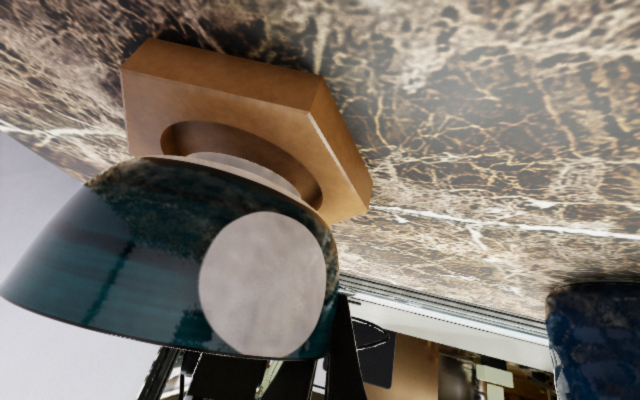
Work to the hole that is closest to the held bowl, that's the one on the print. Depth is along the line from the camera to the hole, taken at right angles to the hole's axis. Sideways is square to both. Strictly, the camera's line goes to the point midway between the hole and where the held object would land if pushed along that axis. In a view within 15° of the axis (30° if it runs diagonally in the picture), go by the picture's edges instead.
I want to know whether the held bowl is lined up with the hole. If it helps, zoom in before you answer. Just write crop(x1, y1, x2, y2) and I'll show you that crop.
crop(40, 0, 400, 360)
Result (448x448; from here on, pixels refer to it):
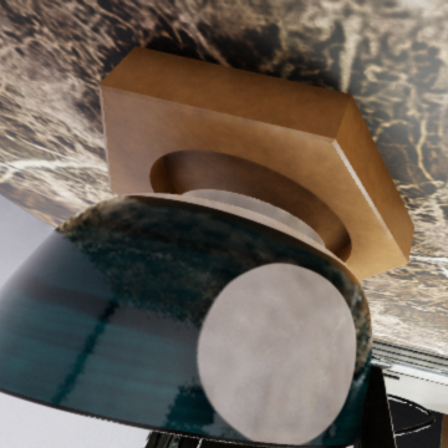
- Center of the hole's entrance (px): (254, 226)
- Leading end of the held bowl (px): (255, 230)
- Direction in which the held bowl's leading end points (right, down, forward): [0.22, -0.90, 0.37]
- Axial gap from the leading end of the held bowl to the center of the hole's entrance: 3.9 mm
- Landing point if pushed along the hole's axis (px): (258, 222)
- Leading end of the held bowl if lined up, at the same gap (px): (251, 234)
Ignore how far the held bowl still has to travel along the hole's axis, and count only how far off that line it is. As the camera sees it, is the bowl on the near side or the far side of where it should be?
the near side
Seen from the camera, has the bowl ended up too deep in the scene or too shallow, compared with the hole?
Too shallow
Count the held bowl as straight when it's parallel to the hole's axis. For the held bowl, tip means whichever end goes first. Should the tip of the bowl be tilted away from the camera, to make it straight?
Yes
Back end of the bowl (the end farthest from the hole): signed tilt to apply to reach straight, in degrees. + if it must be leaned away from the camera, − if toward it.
-5°
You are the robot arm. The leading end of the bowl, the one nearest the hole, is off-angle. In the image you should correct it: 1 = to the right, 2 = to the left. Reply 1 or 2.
1
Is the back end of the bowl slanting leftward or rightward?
It slants rightward.
